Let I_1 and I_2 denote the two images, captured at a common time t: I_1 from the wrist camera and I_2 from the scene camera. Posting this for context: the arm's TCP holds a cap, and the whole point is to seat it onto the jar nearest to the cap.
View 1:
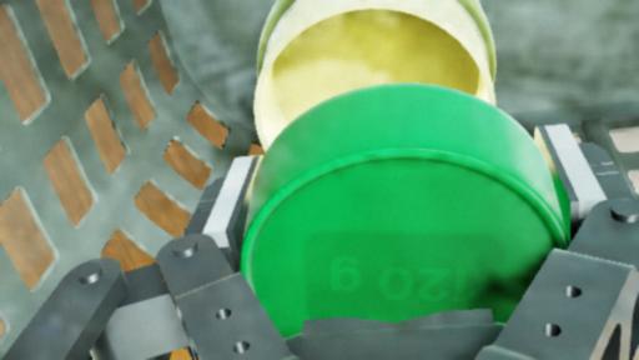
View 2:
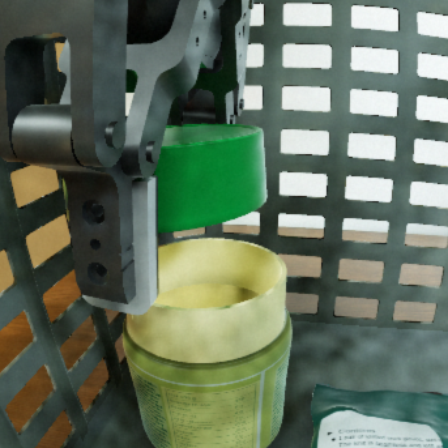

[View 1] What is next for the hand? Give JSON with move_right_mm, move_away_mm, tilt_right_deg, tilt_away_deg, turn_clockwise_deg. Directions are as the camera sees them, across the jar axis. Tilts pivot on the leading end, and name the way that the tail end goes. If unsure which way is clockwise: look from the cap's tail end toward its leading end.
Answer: {"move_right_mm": -6.5, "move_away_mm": -9.9, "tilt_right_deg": 0, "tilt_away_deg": -2, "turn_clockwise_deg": 0}
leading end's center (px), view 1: [399, 215]
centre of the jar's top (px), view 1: [372, 118]
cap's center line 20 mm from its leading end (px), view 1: [401, 276]
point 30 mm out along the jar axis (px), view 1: [370, 186]
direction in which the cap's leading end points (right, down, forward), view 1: [0.07, -0.59, 0.80]
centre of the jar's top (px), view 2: [203, 268]
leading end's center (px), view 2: [166, 199]
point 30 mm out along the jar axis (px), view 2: [200, 189]
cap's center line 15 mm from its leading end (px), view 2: [162, 156]
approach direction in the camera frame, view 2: [0.01, 0.91, 0.42]
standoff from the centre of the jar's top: 27.4 mm
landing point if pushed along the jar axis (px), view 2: [171, 271]
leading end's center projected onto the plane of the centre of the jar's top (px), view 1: [397, 151]
